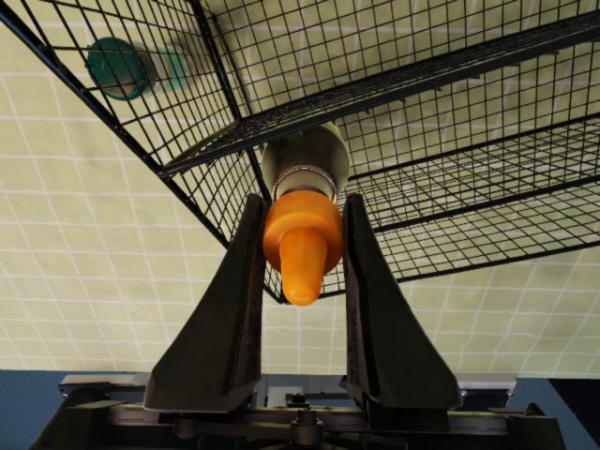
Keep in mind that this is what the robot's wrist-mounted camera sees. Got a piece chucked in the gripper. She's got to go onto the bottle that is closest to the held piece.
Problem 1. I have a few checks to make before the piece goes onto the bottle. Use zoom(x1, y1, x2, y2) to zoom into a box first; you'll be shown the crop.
zoom(210, 110, 440, 340)
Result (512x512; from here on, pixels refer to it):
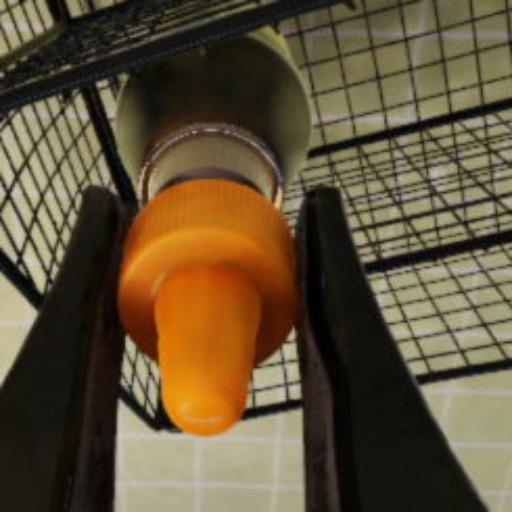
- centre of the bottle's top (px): (210, 200)
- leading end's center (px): (209, 255)
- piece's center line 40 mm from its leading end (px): (204, 396)
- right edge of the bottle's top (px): (271, 202)
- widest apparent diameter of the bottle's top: 121 px
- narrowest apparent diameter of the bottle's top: 111 px
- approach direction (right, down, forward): [0.03, -0.46, 0.89]
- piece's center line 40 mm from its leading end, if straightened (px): (205, 392)
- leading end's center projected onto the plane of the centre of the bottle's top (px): (211, 208)
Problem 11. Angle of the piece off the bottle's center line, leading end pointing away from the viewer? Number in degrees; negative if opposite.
-1
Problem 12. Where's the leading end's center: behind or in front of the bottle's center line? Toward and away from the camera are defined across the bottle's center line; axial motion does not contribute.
behind
